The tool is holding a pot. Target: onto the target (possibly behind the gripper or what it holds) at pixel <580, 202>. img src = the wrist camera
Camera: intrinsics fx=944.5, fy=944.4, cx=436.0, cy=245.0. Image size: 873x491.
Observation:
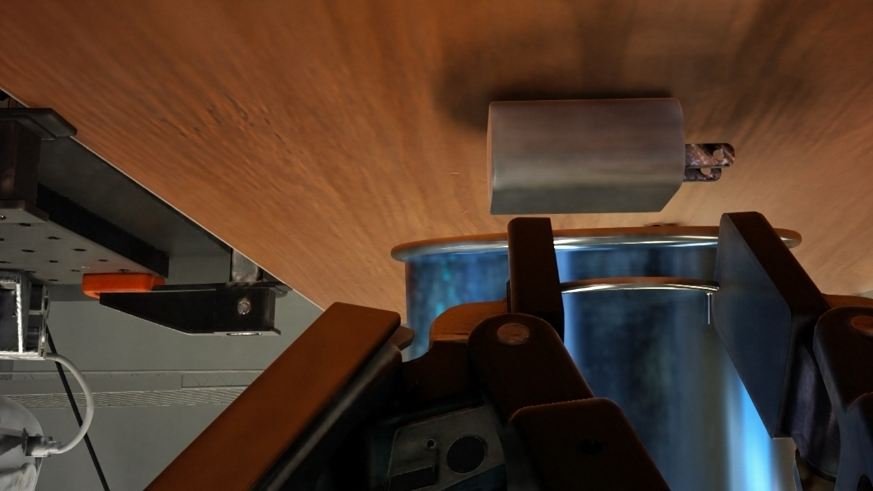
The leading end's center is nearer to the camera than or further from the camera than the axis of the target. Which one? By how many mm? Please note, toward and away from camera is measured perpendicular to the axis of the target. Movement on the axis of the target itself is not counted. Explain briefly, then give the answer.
Leading end at (588, 241), target at (580, 202)
Gap along the axis ≈ 13.2 mm
Pushed straight on, it lands at (586, 189)
Its miss has a component of 12.8 px nearer to the camera
Scale that way ≈ 1.03 px/mm
Offset = 12.8 / 1.03 = 12.4 mm
=> nearer, 12.4 mm

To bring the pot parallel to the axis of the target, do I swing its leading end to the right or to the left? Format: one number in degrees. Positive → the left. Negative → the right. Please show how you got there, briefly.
Leading end at (588, 241)
30 mm back along its center line: (593, 365)
If it were straight, that would be at (594, 365)
The difference has a component of 1.1 px to the left
At about 4.22 px/mm, that's 1.1 / 4.22 = 0.3 mm
Its rear end leans asin(0.3 / 30) = 1° that way, so its leading end points to the right
=> 1

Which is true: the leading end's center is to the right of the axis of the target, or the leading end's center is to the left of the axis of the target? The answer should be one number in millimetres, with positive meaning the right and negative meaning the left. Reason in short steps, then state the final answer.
Leading end at (588, 241), target at (580, 202)
Gap along the axis ≈ 13.2 mm
Pushed straight on, it lands at (586, 189)
Its miss has a component of 6.5 px to the right
Scale that way ≈ 3.99 px/mm
Offset = 6.5 / 3.99 = 1.6 mm
=> 1.6

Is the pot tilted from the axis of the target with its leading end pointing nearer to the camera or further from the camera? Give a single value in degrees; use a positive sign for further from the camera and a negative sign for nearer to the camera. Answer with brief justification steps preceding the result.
If it were straight, the pot would be seen about 78° from end-on
It's seen about 87° from end-on
Its rear end leans 87 - 78 = 9° further from the camera, so its leading end points nearer to the camera
=> -9
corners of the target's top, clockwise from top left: (490, 188), (685, 185), (660, 215), (487, 218)
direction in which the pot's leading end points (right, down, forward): [-0.03, -1.00, 0.06]
